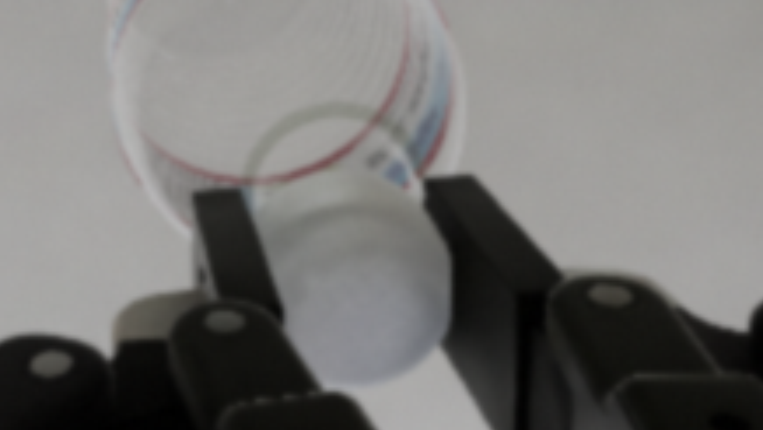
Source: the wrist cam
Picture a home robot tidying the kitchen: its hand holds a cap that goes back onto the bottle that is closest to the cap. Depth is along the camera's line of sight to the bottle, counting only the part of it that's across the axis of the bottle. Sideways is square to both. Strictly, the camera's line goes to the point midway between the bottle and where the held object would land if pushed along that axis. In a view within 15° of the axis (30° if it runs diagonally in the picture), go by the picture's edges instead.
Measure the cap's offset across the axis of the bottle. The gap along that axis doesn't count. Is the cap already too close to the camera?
No

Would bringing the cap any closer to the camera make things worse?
No

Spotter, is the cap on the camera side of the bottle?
No

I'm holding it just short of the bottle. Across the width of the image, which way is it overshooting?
To the left.

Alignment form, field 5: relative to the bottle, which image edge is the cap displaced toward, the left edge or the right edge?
Left edge
